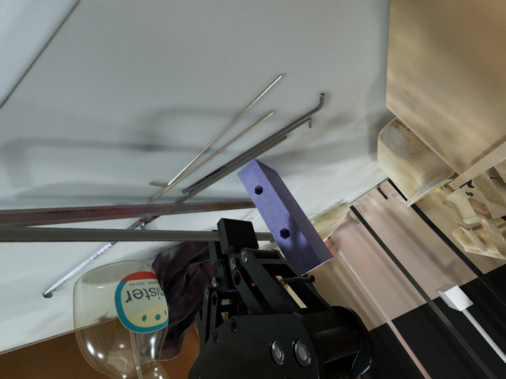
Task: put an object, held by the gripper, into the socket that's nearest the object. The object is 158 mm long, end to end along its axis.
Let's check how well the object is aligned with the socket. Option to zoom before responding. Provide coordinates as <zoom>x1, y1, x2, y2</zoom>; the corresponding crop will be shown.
<zoom>240, 170, 340, 270</zoom>
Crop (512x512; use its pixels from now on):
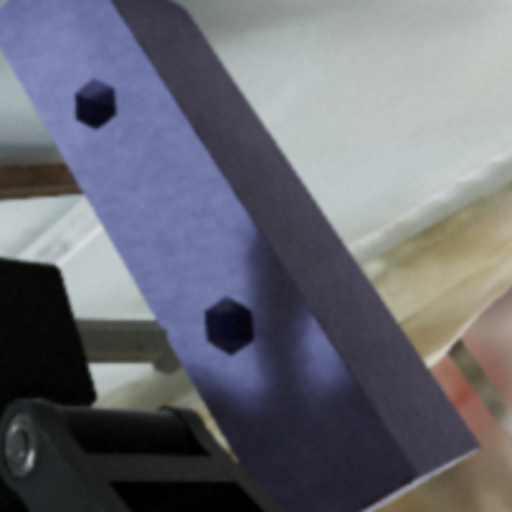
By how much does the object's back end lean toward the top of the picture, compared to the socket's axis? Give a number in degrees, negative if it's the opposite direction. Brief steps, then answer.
Leading end at [157, 341]
10 mm back along its center line: [93, 341]
If it were straight, that would be at [121, 342]
The difference has a component of 1.1 px toward the top of the picture
At about 8.63 px/mm, that's 1.1 / 8.63 = 0.1 mm
Its back end leans asin(0.1 / 10) = 1° that way, so its leading end points toward the bottom of the picture
Final answer: 1
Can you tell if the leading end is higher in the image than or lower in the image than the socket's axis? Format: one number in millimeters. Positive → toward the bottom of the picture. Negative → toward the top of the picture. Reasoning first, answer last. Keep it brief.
Leading end at [157, 341], socket at [229, 325]
Gap along the axis ≈ 25.1 mm
Pushed straight in, it lands at [231, 340]
Its miss has a component of 14.3 px toward the bottom of the picture
Scale that way ≈ 7.1 px/mm
Offset = 14.3 / 7.1 = 2.0 mm
Final answer: 2.0
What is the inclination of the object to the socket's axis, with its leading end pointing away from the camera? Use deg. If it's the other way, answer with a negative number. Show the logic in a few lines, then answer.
If it were straight, the object would be seen about 25° from end-on
It's seen about 49° from end-on
Its back end leans 49 - 25 = 24° further from the camera, so its leading end points nearer to the camera
Final answer: -24
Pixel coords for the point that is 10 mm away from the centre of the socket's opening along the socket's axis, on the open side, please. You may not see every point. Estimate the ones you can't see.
[202, 325]
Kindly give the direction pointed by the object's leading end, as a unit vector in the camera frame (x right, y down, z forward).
[0.80, 0.13, 0.58]
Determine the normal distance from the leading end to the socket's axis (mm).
2.0
